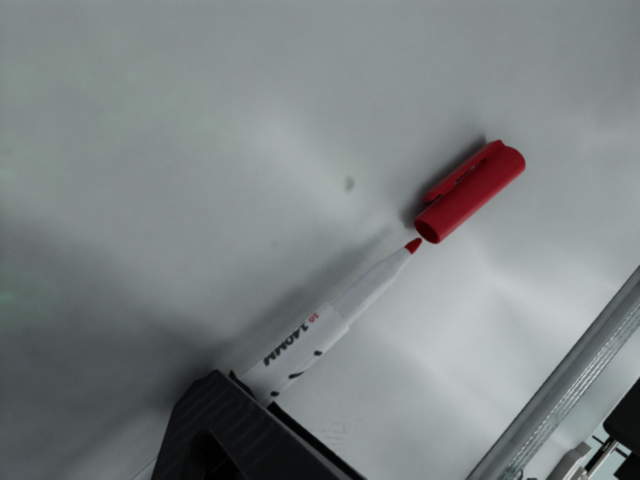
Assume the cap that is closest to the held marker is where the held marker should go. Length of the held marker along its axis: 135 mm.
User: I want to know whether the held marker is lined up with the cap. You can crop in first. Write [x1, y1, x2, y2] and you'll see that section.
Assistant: [360, 180, 480, 300]
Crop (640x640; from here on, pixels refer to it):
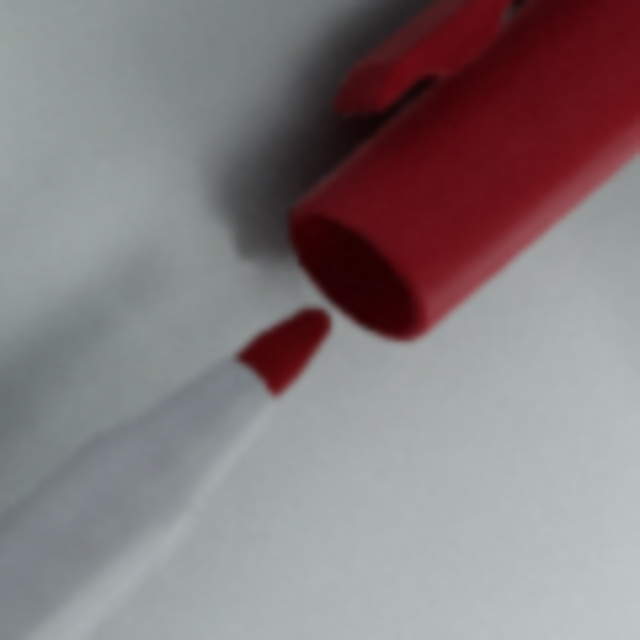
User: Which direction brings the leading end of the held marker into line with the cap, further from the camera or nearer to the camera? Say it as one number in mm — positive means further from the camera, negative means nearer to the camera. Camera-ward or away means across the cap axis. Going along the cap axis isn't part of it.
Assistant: 2.9
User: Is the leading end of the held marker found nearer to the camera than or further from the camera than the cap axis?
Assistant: Nearer
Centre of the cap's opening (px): (352, 275)
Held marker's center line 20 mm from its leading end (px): (81, 537)
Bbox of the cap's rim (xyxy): [293, 213, 414, 335]
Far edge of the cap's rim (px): (327, 296)
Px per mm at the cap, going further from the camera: 7.3
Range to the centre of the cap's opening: 10.0 cm
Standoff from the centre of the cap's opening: 4.2 mm
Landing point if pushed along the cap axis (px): (376, 268)
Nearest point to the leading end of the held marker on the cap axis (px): (303, 317)
